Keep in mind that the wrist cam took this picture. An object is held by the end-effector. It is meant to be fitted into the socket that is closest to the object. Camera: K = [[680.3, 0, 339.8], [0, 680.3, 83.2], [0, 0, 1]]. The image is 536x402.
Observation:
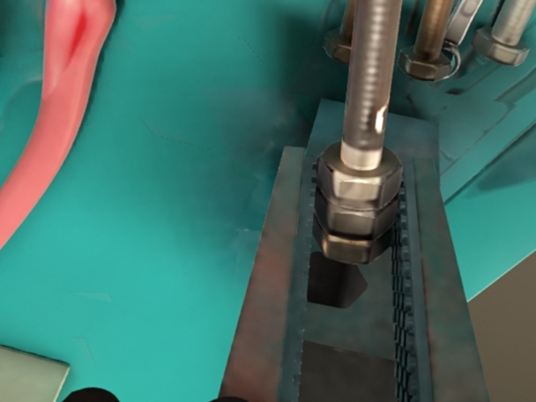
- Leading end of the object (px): (351, 240)
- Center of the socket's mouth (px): (329, 278)
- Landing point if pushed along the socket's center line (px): (333, 311)

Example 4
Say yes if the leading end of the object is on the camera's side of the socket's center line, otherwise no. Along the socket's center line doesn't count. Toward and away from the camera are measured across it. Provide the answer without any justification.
Yes

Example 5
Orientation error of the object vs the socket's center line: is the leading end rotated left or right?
Right

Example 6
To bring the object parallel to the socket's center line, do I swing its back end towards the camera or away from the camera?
Towards

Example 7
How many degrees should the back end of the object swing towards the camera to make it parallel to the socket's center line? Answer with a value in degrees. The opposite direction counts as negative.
3
